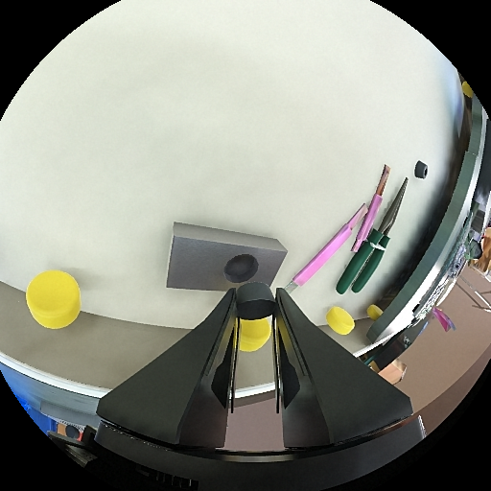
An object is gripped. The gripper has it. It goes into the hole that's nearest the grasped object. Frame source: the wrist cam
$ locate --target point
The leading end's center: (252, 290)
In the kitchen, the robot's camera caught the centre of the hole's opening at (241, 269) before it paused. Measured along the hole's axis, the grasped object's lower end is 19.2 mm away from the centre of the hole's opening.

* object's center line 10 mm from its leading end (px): (255, 307)
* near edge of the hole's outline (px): (235, 256)
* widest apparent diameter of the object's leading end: 36 px
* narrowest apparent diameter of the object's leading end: 19 px
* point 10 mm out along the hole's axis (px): (246, 280)
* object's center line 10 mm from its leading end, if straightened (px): (259, 304)
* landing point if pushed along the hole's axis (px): (241, 268)

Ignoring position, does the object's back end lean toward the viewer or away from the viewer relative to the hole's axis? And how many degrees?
away, 6°

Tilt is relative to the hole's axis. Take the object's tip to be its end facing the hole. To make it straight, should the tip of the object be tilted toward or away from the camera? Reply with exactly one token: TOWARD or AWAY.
AWAY

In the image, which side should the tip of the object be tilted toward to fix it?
Left

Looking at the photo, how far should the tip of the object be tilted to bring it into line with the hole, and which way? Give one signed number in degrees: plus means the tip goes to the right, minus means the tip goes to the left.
-16°

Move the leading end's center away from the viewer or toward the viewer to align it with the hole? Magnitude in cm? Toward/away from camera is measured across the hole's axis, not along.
away, 0.03 cm
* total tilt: 17°
